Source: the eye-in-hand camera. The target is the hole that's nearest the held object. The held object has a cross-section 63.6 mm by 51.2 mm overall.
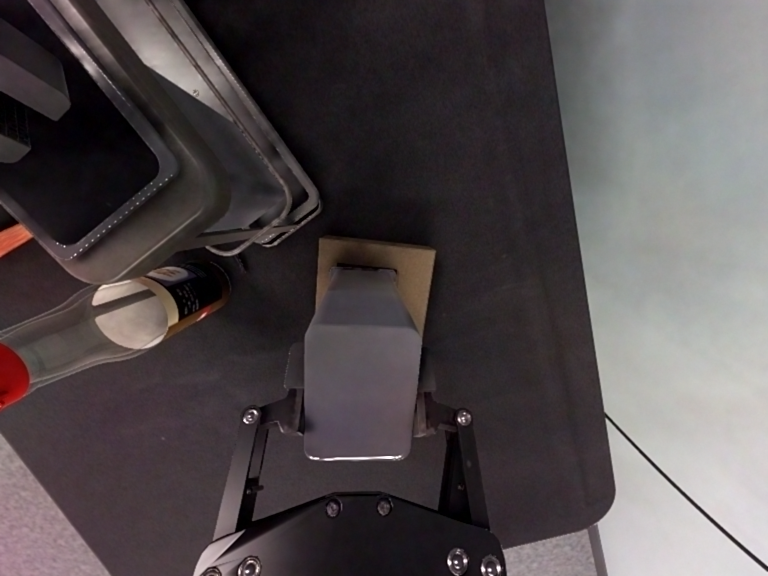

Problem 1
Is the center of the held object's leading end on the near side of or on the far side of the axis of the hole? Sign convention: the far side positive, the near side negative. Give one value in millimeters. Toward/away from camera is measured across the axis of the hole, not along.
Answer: 0.4

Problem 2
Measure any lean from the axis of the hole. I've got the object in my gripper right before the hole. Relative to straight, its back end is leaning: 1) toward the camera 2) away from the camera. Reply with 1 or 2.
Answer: 1

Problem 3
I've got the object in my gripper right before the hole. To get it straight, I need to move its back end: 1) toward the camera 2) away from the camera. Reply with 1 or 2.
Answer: 2

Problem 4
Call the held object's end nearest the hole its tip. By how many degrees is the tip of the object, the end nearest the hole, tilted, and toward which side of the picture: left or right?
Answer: 3° to the left

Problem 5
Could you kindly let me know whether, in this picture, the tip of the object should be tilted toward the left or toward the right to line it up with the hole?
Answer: The tip should be tilted toward the right.

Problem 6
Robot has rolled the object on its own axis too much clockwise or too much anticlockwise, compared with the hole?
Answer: anticlockwise

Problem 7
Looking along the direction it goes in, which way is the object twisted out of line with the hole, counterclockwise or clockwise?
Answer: It's twisted 2° counterclockwise out of line.
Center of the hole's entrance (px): (362, 305)
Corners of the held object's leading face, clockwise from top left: (329, 266), (396, 269), (390, 346), (327, 344)
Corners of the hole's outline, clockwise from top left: (331, 262), (400, 269), (390, 346), (326, 340)
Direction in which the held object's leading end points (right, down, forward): [-0.08, -0.22, 0.97]
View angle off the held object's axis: 17°

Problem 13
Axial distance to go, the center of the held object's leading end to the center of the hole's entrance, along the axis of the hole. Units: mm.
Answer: Hard to tell from this far: roughly 0 to 9 mm. A closer look would help.
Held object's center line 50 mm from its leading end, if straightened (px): (356, 333)
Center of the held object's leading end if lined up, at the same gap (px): (362, 307)
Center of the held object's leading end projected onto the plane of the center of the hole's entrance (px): (361, 306)
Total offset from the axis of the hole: 0.7 mm
